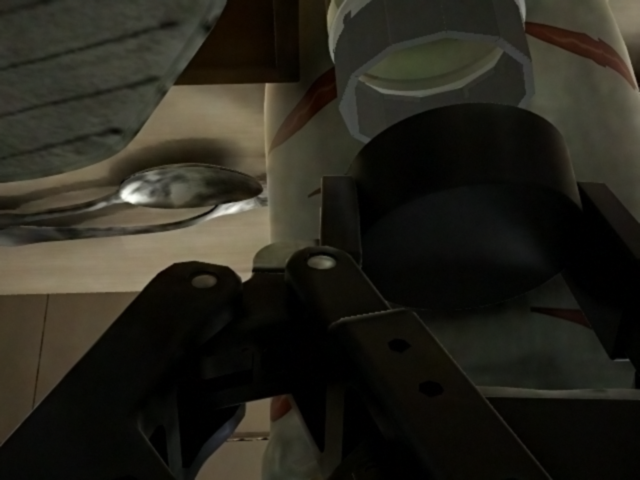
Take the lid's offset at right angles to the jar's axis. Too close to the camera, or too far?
Too far.

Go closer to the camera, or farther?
Closer.

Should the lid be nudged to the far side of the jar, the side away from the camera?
No

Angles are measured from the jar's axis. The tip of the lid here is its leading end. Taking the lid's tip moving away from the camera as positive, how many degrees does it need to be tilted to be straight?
-6°

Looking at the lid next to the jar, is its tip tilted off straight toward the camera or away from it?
Its tip is tilted off away from the camera.

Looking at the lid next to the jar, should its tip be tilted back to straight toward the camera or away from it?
Its tip should be tilted back toward the camera.

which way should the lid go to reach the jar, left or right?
left
